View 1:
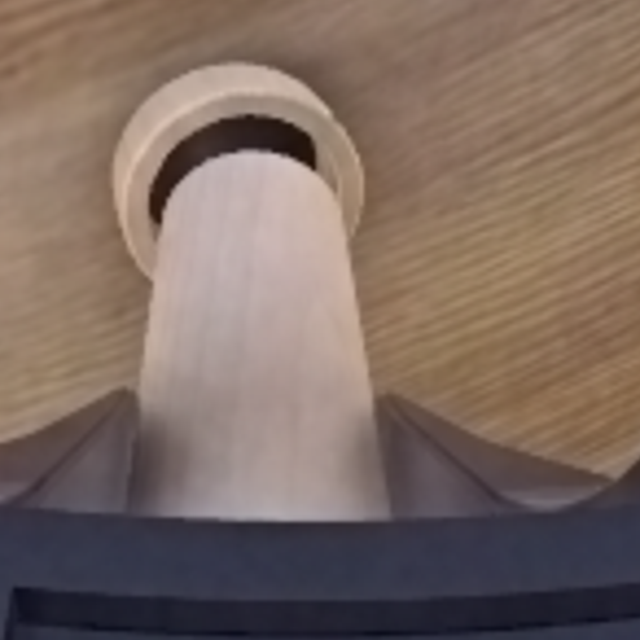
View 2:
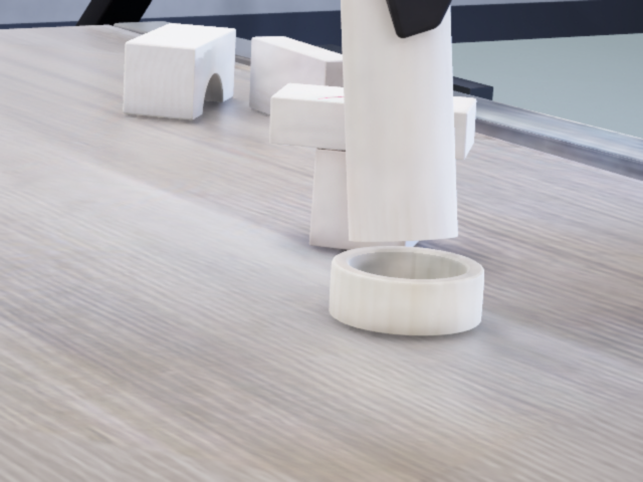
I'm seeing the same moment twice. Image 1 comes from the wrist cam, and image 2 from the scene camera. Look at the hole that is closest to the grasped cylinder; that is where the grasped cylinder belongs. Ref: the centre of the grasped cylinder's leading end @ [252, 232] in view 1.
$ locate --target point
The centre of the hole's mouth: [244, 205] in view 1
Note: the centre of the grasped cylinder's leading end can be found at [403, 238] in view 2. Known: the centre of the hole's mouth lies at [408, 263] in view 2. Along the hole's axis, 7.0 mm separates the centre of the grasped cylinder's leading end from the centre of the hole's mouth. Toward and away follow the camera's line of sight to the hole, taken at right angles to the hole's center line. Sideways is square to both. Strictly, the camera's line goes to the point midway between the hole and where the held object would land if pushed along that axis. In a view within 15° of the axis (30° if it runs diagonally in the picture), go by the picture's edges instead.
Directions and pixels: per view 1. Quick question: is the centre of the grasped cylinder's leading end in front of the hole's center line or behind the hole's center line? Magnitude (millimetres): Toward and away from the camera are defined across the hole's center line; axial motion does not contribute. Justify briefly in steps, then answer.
View 1: leading end at [252, 232], hole at [244, 205]
View 2: leading end at [403, 238], hole at [408, 263]
Let g be the gap along the axis, d the offset away from view 1's camera, and s the offset to the right in view 1
s ≈ -0.8 mm
In view 1 it looks 4.6 mm out along the axis: 0.45 g + 0.89 d = 4.6
In view 2 it looks 6.7 mm out along the axis: 0.97 g - 0.16 d - 0.18 s = 6.7
Solving: g = 7.0 mm, d = 1.6 mm
=> 1.6 mm behind
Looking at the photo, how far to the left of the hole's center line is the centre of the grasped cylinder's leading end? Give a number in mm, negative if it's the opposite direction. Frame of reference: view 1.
0.8
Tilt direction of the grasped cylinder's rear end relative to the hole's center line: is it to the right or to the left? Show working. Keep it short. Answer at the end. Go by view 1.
Leading end at [252, 232]
50 mm back along its center line: [254, 405]
If it were straight, that would be at [331, 388]
The difference has a component of 76.2 px to the left
At about 7.71 px/mm, that's 76.2 / 7.71 = 9.9 mm
Its rear end leans asin(9.9 / 50) = 11° that way, so its leading end points to the right
=> Left
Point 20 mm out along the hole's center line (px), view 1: [270, 256]
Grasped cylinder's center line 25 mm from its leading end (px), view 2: [399, 147]
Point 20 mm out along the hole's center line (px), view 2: [412, 192]
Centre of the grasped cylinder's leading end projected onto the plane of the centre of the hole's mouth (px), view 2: [401, 263]
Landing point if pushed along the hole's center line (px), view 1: [244, 214]
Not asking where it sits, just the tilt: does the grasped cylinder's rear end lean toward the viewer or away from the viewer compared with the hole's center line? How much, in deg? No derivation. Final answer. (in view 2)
10 degrees away
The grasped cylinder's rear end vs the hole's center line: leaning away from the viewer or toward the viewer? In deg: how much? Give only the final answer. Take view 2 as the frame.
10 degrees away
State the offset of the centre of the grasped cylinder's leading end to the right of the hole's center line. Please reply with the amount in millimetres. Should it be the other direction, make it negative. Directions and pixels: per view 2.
-1.8
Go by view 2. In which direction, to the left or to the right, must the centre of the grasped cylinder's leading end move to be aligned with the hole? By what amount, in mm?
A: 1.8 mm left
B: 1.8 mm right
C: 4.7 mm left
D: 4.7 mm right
B
